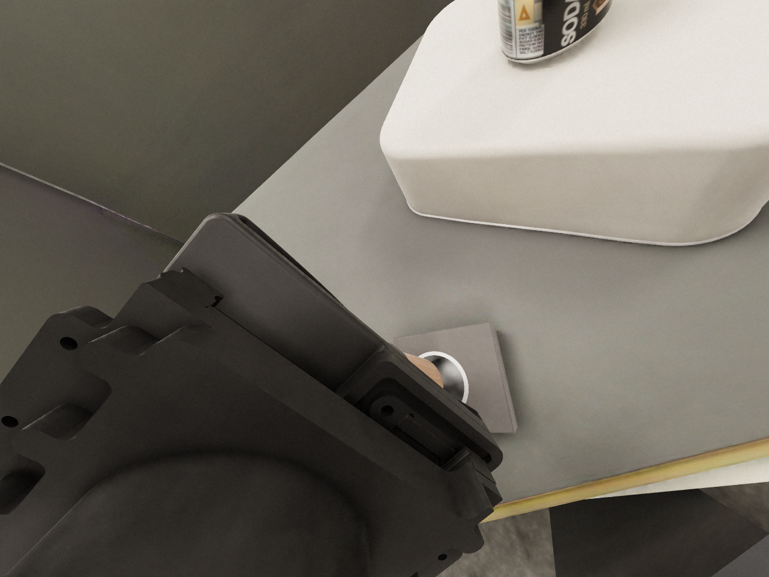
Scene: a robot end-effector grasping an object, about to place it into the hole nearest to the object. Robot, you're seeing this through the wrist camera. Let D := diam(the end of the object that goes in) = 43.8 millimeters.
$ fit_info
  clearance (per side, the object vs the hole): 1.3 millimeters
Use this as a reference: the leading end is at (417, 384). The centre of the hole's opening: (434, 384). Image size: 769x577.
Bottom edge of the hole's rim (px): (436, 417)
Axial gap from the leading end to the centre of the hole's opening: 1.6 mm
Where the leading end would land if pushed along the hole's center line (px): (418, 384)

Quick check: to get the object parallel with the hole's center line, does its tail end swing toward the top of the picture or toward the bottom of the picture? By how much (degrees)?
Down, 1°

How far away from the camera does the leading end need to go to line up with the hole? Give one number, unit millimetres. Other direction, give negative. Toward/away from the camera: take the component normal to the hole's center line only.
-14.4
